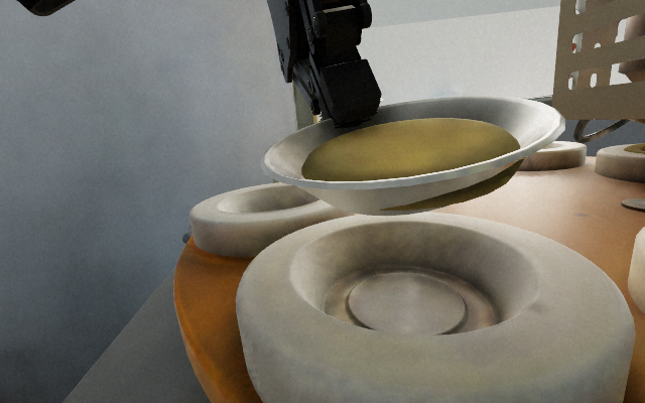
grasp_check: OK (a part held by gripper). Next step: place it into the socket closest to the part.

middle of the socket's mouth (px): (402, 258)
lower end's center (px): (397, 176)
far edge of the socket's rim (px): (401, 220)
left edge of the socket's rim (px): (298, 257)
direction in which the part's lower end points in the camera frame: [0.20, 0.88, 0.42]
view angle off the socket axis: 63 deg
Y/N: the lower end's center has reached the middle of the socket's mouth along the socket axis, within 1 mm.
no
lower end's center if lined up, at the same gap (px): (400, 177)
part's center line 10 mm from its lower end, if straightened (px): (396, 143)
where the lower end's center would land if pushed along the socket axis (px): (400, 257)
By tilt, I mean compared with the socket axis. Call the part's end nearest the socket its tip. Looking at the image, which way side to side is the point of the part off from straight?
Right
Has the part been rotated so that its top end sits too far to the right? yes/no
no
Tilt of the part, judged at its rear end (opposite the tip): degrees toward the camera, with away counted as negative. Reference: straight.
11°
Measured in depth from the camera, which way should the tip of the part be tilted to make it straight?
Toward the camera
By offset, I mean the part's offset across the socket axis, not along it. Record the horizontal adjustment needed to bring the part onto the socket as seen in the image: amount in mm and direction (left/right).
1 mm right
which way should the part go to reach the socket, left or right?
right
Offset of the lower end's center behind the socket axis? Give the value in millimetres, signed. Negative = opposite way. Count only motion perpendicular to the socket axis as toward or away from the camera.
+1
